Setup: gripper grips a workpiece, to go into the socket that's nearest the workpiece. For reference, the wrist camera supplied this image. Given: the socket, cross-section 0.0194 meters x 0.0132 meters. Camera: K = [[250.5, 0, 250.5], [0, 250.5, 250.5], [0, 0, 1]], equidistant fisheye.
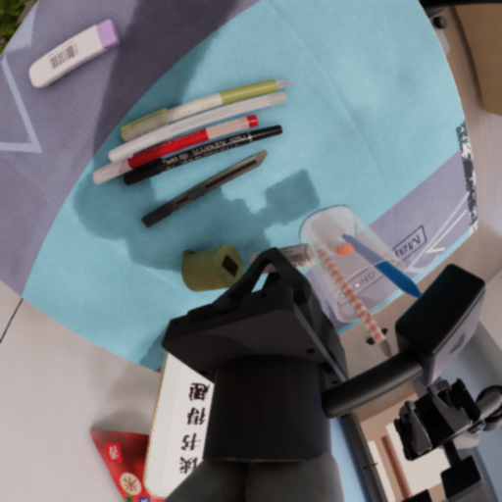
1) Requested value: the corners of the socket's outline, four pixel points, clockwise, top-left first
(226, 253), (238, 266), (234, 278), (221, 265)

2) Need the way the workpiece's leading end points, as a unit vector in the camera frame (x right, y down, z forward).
[-0.81, 0.17, 0.57]

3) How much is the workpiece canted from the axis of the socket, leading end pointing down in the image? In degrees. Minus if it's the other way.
-1.1

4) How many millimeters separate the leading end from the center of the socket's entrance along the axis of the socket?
27 mm

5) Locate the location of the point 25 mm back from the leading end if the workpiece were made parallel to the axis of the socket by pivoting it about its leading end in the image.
(280, 259)

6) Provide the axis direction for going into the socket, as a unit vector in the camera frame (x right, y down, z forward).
[-0.79, 0.19, 0.58]

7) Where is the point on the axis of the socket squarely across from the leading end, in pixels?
(254, 260)

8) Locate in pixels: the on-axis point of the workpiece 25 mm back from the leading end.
(280, 259)

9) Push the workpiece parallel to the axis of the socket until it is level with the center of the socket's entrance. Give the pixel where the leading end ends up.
(230, 269)

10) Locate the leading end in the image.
(254, 264)

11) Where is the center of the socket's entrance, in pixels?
(230, 265)
